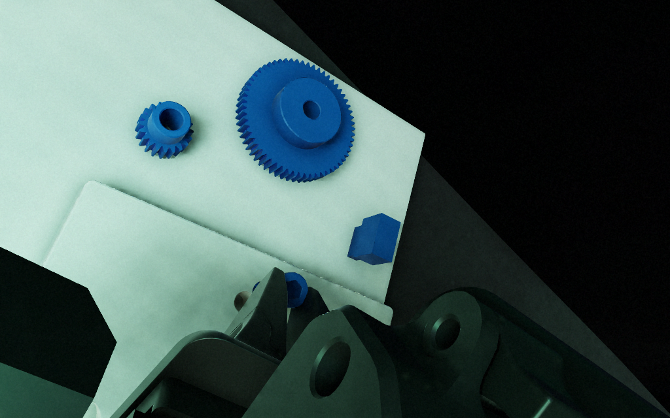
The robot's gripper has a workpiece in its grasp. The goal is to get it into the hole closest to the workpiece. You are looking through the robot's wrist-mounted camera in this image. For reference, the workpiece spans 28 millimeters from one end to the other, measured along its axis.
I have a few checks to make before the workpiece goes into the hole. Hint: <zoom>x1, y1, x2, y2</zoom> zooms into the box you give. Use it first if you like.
<zoom>210, 240, 310, 340</zoom>
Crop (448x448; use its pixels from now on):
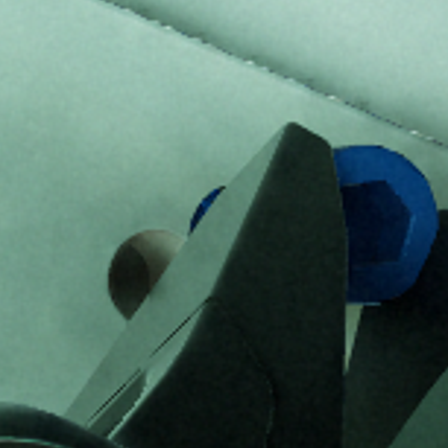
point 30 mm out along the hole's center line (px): [282, 267]
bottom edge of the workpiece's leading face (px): [232, 276]
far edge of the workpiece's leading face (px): [270, 226]
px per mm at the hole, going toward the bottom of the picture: 10.7
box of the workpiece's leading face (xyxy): [187, 185, 270, 275]
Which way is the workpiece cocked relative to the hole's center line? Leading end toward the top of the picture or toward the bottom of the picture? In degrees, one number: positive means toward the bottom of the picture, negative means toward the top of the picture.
-2
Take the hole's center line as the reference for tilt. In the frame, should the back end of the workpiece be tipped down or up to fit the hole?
up
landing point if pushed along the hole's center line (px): [178, 237]
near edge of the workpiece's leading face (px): [186, 235]
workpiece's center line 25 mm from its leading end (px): [352, 224]
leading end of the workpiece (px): [229, 230]
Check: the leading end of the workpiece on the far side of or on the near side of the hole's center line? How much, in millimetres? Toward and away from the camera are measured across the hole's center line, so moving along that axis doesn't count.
far side, 3 mm
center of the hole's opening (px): [155, 278]
